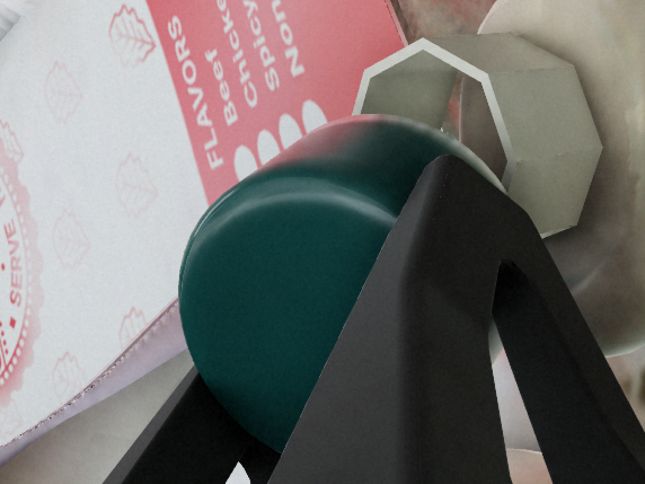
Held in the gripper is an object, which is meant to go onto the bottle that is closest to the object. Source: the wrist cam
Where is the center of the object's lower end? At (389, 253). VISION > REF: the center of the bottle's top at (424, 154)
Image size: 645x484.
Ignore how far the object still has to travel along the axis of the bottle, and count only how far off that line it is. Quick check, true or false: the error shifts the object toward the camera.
True
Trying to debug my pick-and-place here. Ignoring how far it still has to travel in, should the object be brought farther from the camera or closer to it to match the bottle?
Farther
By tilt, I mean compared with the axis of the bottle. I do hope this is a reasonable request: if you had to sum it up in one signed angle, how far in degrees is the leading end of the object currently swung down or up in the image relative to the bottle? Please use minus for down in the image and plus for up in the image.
+15°
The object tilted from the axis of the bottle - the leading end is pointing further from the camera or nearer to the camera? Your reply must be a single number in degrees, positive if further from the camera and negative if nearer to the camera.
19
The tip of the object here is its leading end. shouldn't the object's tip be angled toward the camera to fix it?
yes
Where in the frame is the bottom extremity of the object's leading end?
(429, 387)
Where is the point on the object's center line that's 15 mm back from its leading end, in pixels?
(341, 302)
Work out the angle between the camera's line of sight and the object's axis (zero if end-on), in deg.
31
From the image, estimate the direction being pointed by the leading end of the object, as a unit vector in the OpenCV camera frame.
[0.34, -0.22, 0.91]
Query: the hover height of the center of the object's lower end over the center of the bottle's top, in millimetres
11.1
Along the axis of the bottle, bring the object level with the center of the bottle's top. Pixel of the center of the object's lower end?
(449, 240)
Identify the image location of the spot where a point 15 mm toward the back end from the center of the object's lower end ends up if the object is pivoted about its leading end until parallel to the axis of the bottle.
(299, 273)
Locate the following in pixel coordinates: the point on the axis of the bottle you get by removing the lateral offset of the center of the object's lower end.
(364, 163)
